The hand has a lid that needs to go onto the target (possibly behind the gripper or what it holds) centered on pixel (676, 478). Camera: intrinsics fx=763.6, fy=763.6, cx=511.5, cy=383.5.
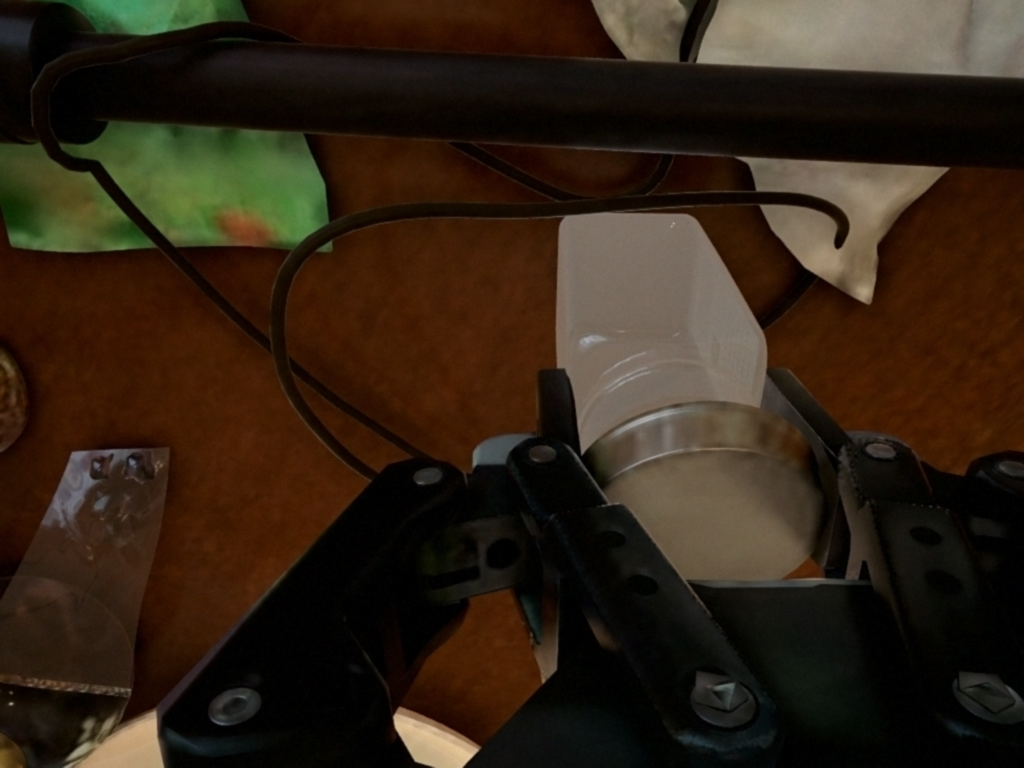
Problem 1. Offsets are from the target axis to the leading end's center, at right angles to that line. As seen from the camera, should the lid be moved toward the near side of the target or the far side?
far
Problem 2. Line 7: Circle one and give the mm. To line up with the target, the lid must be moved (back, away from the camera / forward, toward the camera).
Back, away from the camera, 2 mm
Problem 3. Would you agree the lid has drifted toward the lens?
Yes
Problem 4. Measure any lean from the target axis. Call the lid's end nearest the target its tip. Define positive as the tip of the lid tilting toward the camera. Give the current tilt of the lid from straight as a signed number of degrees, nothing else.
11
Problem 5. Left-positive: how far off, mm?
-2 mm
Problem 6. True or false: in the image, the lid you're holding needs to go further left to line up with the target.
True
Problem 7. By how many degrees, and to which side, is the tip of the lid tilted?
4° to the right
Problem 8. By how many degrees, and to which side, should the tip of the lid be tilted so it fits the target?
4° to the left
